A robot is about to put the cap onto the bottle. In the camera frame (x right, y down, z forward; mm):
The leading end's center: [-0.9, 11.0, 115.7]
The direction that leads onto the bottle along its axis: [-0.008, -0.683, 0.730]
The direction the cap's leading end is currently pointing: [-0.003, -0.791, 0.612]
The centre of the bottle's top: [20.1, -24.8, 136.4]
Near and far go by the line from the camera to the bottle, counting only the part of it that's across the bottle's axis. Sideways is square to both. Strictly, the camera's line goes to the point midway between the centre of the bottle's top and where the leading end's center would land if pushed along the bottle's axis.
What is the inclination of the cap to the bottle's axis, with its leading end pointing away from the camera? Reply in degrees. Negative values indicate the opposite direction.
-9

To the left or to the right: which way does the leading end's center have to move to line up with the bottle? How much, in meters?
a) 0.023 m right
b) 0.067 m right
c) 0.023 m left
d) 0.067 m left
a

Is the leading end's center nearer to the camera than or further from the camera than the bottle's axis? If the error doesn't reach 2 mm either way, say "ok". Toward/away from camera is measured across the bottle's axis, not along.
Further

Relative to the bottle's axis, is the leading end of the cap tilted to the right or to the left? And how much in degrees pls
Right, 1 degree
